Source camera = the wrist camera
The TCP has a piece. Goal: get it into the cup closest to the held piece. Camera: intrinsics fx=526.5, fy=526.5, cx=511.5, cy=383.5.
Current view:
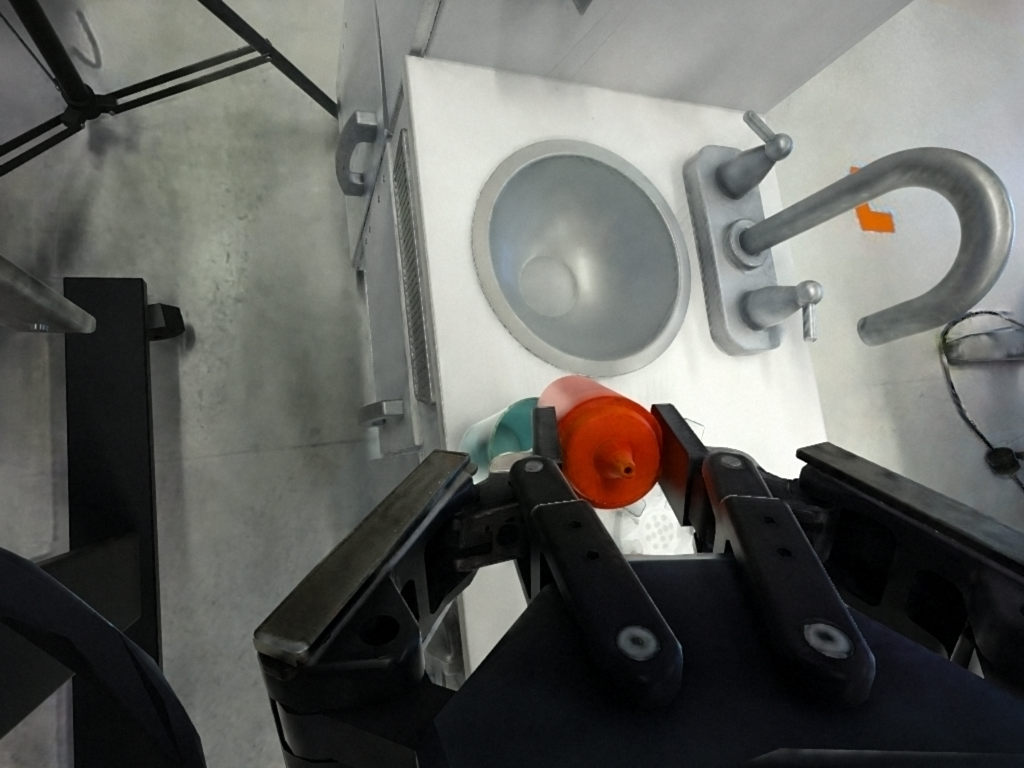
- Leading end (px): x=573, y=412
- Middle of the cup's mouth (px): x=539, y=447

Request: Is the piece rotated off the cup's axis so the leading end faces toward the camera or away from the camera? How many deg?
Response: Away, 23.4°
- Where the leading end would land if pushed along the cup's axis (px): x=564, y=413

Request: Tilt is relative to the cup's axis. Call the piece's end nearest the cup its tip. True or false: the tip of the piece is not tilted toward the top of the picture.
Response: False

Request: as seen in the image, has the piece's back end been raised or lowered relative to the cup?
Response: it's been lowered.
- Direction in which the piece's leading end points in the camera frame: [-0.01, -0.10, 1.00]

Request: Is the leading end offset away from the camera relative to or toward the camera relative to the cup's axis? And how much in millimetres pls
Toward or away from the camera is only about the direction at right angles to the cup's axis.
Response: Away, 16.1 mm

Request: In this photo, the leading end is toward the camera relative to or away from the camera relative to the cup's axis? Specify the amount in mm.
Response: Away, 16.1 mm
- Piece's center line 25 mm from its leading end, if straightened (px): x=601, y=405
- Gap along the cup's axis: 8.5 mm
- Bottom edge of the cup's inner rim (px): x=547, y=497
